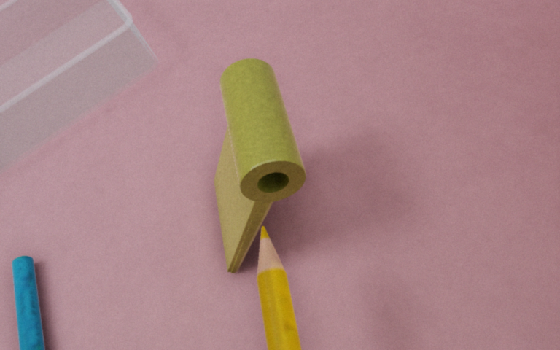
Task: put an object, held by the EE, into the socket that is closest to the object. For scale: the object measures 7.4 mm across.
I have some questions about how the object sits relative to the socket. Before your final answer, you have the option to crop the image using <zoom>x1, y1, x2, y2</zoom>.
<zoom>120, 130, 330, 340</zoom>
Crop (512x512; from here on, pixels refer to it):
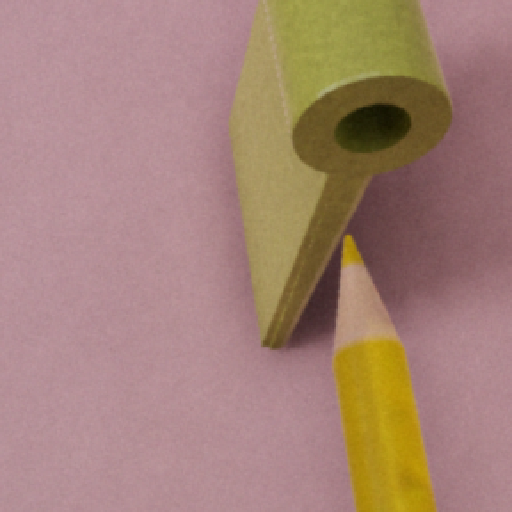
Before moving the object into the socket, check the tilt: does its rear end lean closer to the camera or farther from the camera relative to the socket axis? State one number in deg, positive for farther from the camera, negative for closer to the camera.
+4.0
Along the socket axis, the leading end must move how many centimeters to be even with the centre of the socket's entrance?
0.86 cm
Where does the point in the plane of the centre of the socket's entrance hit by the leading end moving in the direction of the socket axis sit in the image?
(333, 170)
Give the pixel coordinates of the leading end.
(347, 236)
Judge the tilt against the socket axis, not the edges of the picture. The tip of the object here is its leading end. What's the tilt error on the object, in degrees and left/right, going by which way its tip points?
2.0° right
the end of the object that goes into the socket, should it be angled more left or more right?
left
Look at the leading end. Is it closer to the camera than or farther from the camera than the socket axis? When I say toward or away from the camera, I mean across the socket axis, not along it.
Farther
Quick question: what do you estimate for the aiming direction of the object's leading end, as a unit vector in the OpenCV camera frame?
[-0.18, -0.82, 0.54]
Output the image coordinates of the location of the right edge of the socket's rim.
(412, 120)
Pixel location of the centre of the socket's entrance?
(372, 129)
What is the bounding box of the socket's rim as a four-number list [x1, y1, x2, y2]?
[333, 103, 411, 152]
